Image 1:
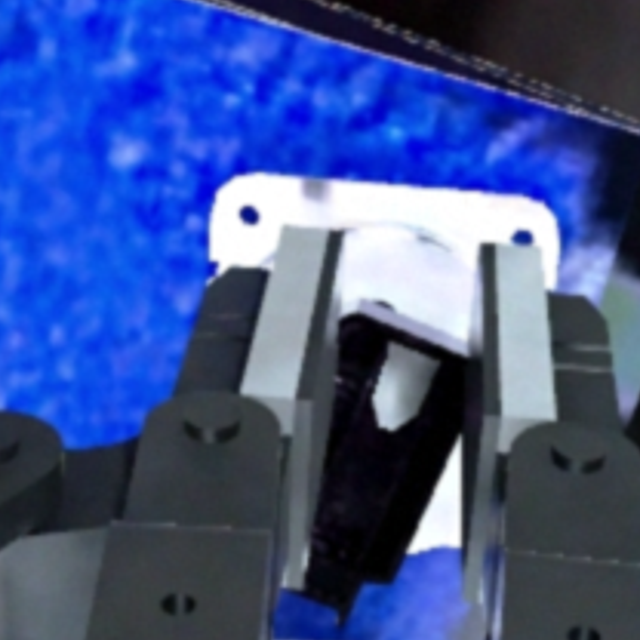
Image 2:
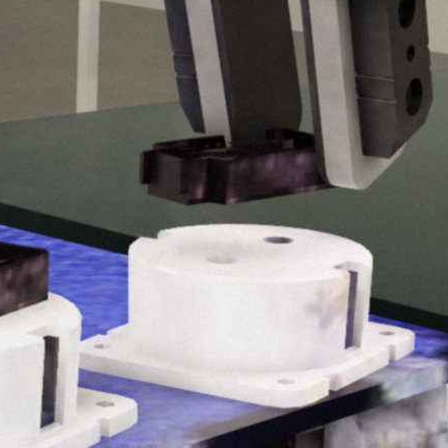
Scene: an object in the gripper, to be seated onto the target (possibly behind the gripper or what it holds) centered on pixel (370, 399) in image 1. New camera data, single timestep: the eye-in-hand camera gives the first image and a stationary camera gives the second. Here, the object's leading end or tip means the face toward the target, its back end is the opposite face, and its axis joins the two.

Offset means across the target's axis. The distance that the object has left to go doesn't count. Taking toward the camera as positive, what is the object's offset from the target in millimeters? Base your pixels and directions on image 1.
-3.2 mm
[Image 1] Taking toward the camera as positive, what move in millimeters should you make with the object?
3.2 mm
